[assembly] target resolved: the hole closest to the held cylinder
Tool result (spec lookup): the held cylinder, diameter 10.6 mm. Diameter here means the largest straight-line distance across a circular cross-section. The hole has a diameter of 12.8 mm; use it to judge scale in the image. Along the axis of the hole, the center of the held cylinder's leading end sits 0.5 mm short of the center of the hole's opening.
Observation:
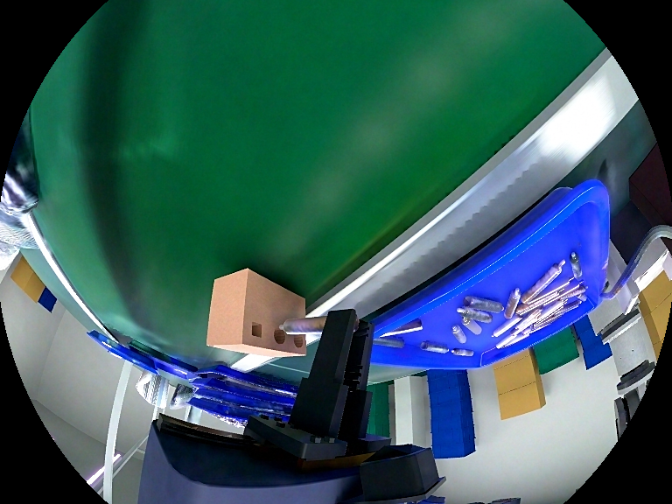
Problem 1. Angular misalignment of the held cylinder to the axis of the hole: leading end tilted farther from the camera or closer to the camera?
Farther
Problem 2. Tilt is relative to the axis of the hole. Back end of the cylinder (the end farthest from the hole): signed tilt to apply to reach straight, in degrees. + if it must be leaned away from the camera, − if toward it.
15°
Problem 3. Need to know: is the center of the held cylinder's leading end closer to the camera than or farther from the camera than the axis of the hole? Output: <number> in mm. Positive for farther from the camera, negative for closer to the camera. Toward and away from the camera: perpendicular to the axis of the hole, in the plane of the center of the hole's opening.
1.9
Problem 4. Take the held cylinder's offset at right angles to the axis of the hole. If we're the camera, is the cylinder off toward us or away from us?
away from us
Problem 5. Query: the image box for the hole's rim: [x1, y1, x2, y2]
[273, 327, 285, 344]
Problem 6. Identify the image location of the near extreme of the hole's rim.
(274, 336)
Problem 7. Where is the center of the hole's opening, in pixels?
(279, 335)
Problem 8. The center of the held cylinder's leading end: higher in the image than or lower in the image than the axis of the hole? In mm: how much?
6.2 mm higher
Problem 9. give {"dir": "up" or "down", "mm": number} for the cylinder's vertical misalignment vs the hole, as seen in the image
{"dir": "up", "mm": 6.2}
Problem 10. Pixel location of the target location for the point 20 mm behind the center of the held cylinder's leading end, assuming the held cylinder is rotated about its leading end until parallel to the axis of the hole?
(303, 323)
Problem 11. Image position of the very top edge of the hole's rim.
(278, 326)
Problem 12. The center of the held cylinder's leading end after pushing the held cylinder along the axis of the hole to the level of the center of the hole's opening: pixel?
(280, 327)
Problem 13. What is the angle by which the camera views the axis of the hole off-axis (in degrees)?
51
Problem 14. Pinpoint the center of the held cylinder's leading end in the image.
(280, 327)
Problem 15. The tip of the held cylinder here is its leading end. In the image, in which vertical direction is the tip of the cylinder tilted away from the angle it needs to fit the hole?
Up
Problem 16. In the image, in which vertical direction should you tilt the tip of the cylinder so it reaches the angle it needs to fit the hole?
Down
